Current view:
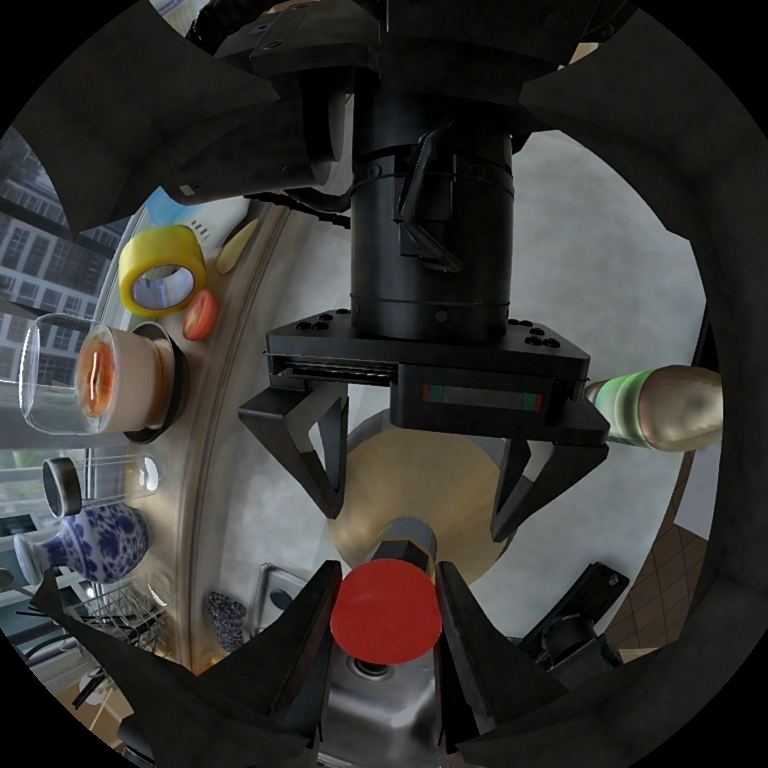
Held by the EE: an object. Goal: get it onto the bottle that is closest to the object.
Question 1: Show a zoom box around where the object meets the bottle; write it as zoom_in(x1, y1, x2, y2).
zoom_in(290, 530, 450, 690)
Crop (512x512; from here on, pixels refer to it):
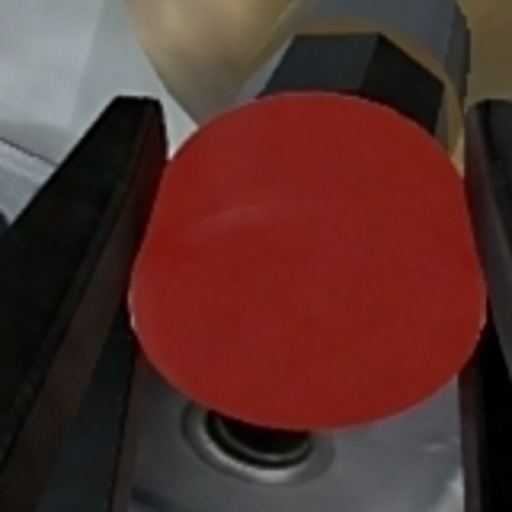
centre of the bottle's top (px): (321, 186)
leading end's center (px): (311, 208)
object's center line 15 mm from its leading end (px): (307, 297)
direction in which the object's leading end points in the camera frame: [0.03, 0.03, 1.00]
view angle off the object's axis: 37°
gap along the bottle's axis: 5 mm
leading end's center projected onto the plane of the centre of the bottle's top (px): (320, 186)
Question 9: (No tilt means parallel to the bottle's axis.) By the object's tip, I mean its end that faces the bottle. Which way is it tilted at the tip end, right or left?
left
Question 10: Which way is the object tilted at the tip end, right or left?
Left
